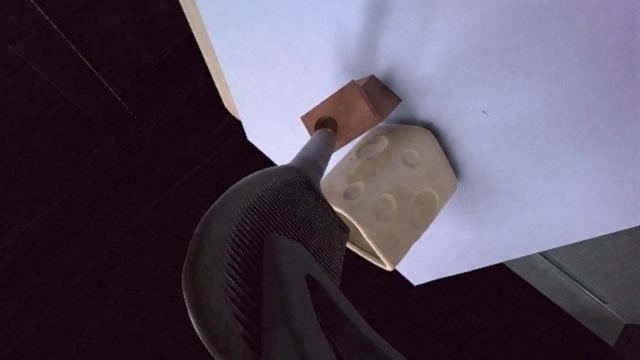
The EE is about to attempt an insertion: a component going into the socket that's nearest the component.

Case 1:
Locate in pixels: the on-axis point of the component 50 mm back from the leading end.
(315, 154)
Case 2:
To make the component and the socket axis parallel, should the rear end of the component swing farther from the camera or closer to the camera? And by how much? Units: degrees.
farther, 17 degrees
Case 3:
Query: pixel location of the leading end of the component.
(325, 139)
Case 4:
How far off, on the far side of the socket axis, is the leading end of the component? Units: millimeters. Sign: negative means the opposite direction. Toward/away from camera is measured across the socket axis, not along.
-7
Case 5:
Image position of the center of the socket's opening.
(326, 127)
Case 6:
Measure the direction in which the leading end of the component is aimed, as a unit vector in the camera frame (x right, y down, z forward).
[0.15, -0.31, 0.94]
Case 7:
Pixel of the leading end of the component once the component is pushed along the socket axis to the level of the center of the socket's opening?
(330, 140)
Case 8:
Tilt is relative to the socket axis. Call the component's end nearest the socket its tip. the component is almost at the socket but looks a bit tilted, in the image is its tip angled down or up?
its tip is angled up.
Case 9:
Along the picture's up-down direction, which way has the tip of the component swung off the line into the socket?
Upward
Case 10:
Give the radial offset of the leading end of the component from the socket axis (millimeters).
12 mm
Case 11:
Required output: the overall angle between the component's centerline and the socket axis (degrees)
20 degrees
